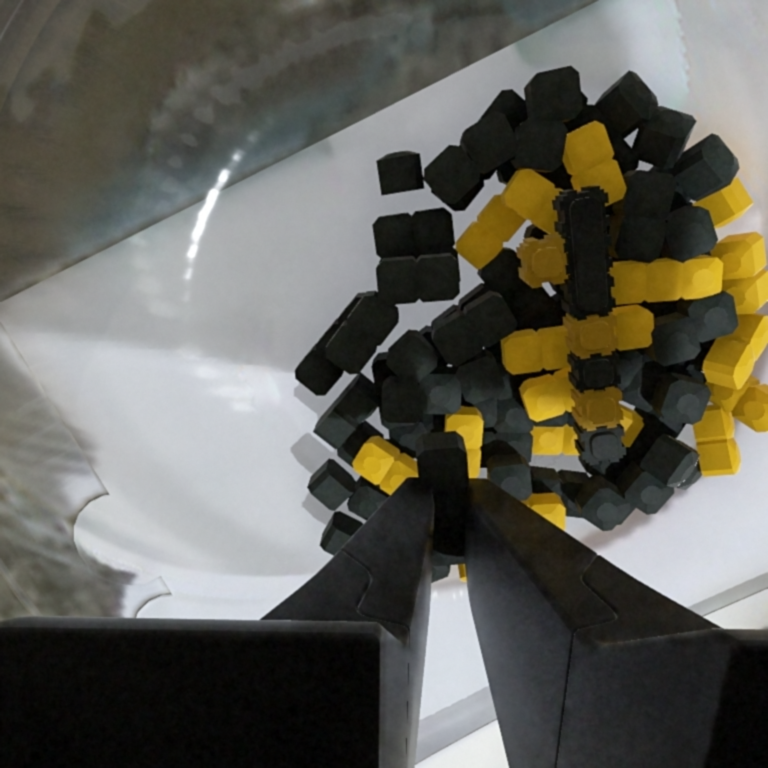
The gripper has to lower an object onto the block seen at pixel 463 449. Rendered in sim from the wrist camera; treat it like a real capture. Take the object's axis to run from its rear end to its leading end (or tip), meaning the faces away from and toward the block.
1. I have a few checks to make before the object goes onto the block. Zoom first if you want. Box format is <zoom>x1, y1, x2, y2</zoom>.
<zoom>310, 350, 540, 580</zoom>
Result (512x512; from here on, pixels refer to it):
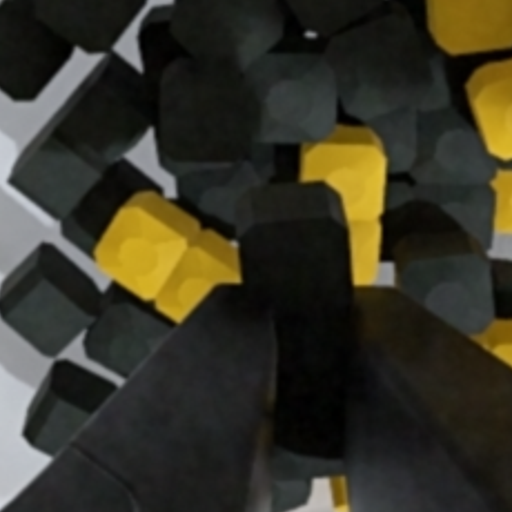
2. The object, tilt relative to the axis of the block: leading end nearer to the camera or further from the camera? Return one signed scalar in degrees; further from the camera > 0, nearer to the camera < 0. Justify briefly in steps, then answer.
If it were straight, the object would be seen about 27° from end-on
It's seen about 31° from end-on
Its rear end leans 31 - 27 = 4° further from the camera, so its leading end points nearer to the camera
Final answer: -4
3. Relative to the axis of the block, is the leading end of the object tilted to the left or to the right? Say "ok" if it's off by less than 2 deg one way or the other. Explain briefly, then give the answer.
Leading end at x=297, y=311
10 mm back along its center line: x=307, y=380
If it were straight, that would be at x=303, y=372
The difference has a component of 2.1 px to the right
At about 13.43 px/mm, that's 2.1 / 13.43 = 0.2 mm
Its rear end leans asin(0.2 / 10) = 1° that way, so its leading end points to the left
Final answer: ok
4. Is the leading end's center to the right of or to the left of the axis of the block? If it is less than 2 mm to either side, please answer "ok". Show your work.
Leading end at x=297, y=311, block at x=341, y=221
Gap along the axis ≈ 16.9 mm
Pushed straight on, it lands at x=288, y=228
Its miss has a component of 53.6 px to the left
Scale that way ≈ 10.79 px/mm
Offset = 53.6 / 10.79 = 5.0 mm
Final answer: left
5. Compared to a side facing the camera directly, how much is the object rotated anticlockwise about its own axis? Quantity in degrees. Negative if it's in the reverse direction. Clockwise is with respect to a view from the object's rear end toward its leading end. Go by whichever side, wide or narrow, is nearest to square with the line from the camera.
-3
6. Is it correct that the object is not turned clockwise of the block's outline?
Yes
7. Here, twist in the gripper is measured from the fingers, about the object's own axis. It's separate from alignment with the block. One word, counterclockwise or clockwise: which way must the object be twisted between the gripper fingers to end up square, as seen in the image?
clockwise
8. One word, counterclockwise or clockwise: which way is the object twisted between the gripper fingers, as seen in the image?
counterclockwise
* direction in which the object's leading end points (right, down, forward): [0.02, -0.35, 0.94]
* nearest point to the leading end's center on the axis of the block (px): x=358, y=303
